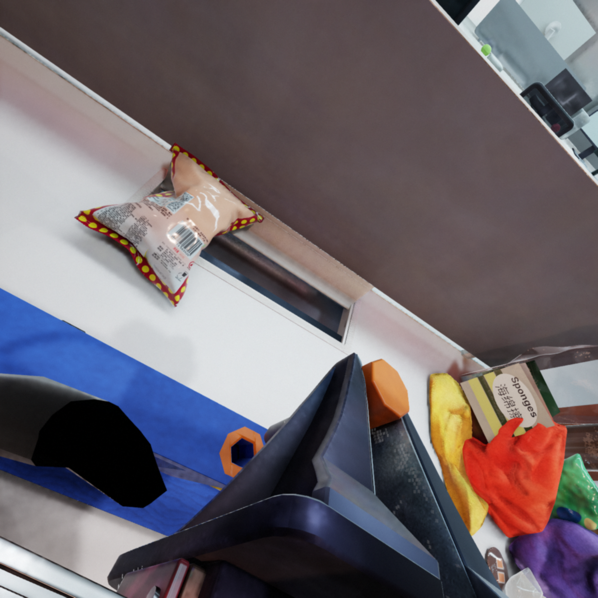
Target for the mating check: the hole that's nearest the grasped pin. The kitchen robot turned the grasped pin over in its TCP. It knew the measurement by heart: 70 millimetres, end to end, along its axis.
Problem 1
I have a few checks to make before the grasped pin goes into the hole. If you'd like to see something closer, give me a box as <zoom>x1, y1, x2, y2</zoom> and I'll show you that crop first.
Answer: <zoom>210, 400, 310, 500</zoom>
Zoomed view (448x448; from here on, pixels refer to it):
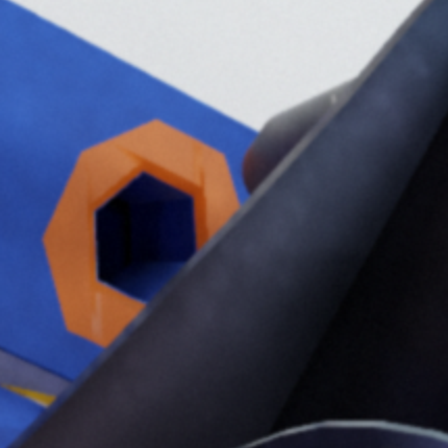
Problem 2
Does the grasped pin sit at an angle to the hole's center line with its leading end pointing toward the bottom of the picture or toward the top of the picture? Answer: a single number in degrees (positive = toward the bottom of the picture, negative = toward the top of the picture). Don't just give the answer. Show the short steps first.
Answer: Leading end at (265, 174)
10 mm back along its center line: (325, 148)
If it were straight, that would be at (308, 169)
The difference has a component of 19.8 px toward the top of the picture
At about 10.89 px/mm, that's 19.8 / 10.89 = 1.8 mm
Its tail end leans asin(1.8 / 10) = 10° that way, so its leading end points toward the bottom of the picture
Answer: 10
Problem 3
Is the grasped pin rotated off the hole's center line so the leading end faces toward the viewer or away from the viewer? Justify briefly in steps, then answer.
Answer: Leading end at (265, 174)
10 mm back along its center line: (325, 148)
If it were straight, that would be at (308, 169)
The difference has a component of 19.5 px away from the viewer
At about 8.84 px/mm, that's 19.5 / 8.84 = 2.2 mm
Its tail end leans asin(2.2 / 10) = 13° that way, so its leading end points toward the viewer
Answer: Toward
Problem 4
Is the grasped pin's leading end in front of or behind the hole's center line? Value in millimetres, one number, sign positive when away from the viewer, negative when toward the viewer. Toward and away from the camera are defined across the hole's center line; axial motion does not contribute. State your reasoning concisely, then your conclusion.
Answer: Leading end at (265, 174), hole at (149, 237)
Gap along the axis ≈ 13.9 mm
Pushed straight in, it lands at (213, 180)
Its miss has a component of 63.9 px away from the viewer
Scale that way ≈ 8.45 px/mm
Offset = 63.9 / 8.45 = 7.6 mm
Answer: 7.6
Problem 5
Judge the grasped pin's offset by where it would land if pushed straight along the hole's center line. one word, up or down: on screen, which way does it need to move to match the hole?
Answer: down
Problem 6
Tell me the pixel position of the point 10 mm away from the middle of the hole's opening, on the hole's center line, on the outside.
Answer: (184, 236)
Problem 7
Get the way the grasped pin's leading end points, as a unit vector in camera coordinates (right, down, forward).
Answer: [-0.66, 0.51, 0.55]
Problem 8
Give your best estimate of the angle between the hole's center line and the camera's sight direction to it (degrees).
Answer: 21°
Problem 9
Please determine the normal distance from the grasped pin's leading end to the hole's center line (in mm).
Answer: 9.2 mm
